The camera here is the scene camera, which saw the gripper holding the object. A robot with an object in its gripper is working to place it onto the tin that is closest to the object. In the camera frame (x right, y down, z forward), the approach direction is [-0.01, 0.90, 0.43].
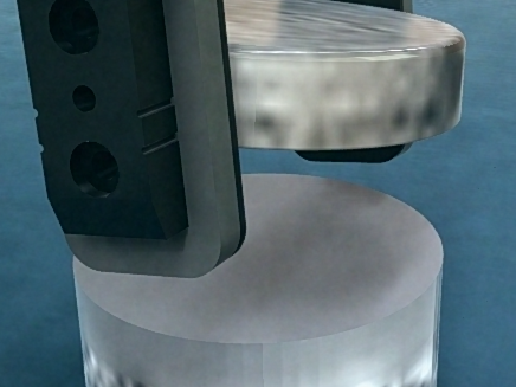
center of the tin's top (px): (260, 245)
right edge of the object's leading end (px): (456, 110)
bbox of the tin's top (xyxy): [75, 172, 443, 344]
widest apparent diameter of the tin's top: 369 px
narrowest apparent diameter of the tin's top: 170 px
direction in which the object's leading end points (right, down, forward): [-0.08, 0.95, 0.30]
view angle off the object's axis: 78 degrees
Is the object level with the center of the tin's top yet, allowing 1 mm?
no
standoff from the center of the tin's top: 24.7 mm
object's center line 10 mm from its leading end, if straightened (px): (252, 33)
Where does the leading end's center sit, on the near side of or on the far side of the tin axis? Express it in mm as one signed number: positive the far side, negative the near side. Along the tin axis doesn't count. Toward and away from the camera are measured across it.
-0.3
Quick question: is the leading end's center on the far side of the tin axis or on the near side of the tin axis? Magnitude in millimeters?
0.3 mm to the near side
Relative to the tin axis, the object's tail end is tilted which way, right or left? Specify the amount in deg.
5 degrees right
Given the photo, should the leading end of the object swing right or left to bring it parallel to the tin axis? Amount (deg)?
5 degrees right
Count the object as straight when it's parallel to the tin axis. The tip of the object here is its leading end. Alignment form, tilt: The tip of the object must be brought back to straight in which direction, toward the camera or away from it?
The tip must be brought back 7° away from the camera.
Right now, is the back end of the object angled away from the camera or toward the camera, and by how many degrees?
Away from the camera, 7 degrees
